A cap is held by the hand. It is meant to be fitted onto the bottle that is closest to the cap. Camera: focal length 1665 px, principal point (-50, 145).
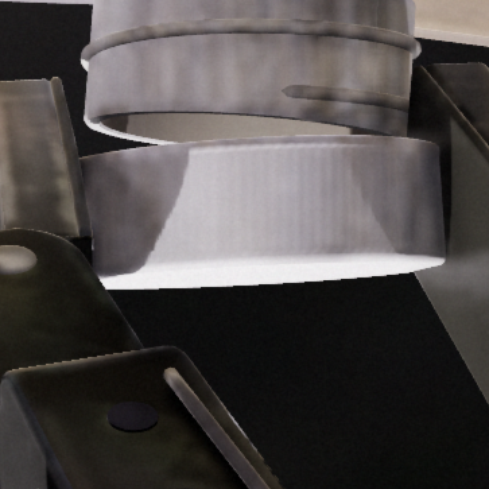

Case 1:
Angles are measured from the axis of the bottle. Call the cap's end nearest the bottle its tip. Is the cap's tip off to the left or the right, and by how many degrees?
The left, 8°
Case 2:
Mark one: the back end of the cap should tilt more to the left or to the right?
left
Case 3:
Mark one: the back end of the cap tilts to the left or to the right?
right
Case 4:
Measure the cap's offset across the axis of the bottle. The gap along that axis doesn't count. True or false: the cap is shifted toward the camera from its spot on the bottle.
True
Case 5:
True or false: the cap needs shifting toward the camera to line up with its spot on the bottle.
False
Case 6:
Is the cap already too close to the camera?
Yes
